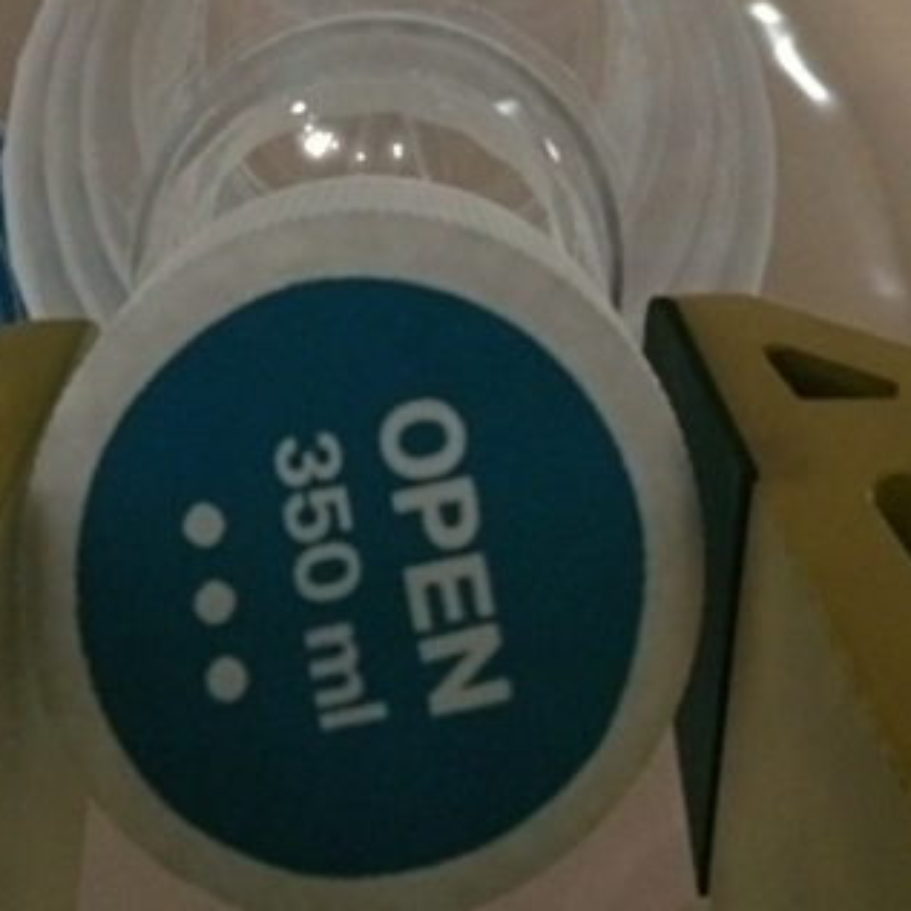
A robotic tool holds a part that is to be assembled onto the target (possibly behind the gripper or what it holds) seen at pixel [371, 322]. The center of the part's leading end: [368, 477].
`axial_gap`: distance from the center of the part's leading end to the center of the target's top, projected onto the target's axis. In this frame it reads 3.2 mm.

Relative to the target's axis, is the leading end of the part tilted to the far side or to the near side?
Far side
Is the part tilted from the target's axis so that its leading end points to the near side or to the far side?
Far side
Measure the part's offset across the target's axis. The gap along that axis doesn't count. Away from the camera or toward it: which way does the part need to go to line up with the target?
toward
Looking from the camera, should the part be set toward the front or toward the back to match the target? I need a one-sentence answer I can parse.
It should be set toward the front.
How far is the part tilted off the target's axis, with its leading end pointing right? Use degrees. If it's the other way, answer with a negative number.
-1
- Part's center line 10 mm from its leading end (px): [364, 536]
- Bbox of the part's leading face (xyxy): [72, 176, 662, 792]
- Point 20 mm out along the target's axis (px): [355, 450]
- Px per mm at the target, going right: 18.7
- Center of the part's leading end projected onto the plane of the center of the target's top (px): [370, 456]
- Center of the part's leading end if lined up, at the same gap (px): [369, 339]
